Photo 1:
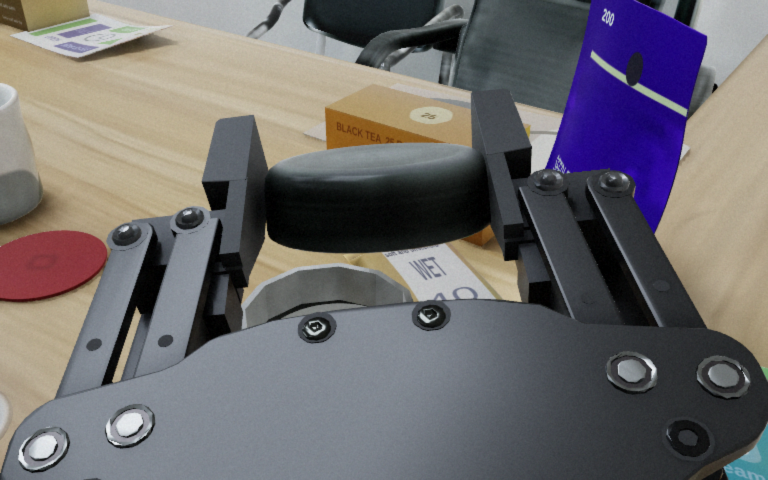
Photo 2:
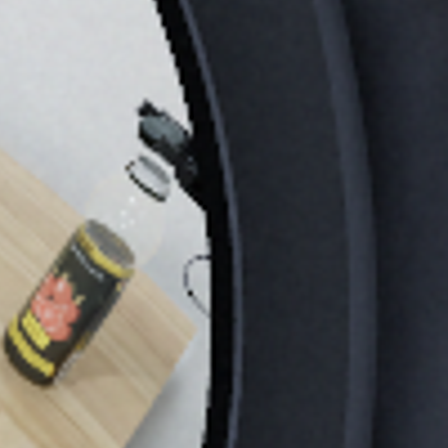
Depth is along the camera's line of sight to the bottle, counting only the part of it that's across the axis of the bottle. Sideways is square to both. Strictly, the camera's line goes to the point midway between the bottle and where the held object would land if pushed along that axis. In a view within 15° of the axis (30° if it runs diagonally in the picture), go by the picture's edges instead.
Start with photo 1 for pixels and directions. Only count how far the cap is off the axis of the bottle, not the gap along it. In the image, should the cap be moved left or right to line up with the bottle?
Left
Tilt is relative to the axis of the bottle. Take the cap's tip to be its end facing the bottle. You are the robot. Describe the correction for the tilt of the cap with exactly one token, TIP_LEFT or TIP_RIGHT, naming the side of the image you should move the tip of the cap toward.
TIP_LEFT
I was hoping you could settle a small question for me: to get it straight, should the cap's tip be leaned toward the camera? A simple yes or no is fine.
No
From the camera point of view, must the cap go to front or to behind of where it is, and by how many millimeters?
To front, 1.7 mm
